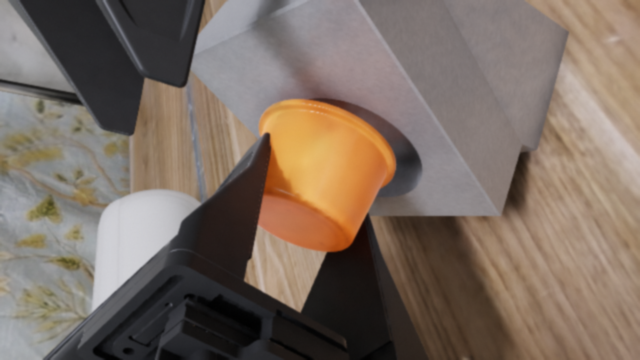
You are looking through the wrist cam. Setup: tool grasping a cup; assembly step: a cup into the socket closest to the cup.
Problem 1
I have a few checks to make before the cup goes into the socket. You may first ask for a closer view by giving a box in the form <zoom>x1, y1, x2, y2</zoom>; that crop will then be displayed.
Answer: <zoom>150, 0, 490, 340</zoom>
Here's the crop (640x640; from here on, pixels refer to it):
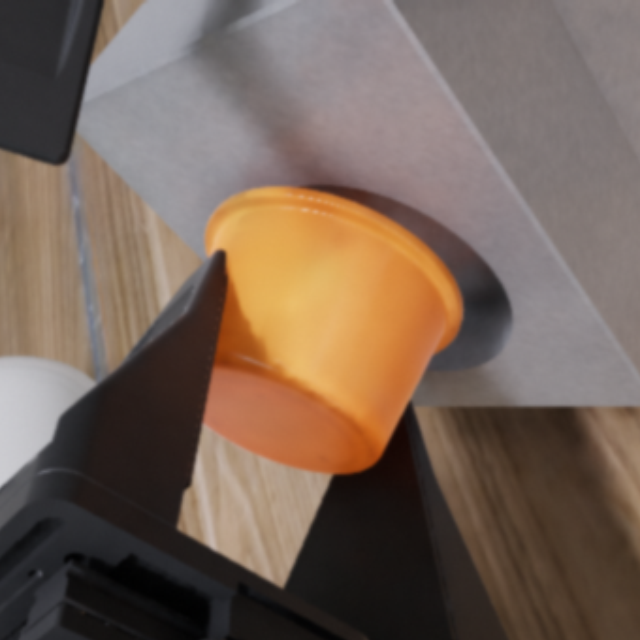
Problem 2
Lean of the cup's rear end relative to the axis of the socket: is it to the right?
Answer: Yes
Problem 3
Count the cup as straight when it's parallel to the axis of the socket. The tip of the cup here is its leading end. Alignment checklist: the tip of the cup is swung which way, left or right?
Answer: left
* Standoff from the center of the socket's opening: 0.42 cm
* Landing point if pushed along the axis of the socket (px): (339, 265)
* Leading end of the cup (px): (332, 279)
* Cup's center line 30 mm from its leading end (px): (285, 388)
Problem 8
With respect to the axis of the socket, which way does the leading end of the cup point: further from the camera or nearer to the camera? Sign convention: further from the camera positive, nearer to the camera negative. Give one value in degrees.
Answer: 0
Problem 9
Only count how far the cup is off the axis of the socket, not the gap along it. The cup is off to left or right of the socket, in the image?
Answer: Left
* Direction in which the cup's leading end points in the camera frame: [0.34, -0.82, 0.46]
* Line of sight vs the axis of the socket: 58 degrees
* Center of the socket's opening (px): (377, 286)
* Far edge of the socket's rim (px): (344, 343)
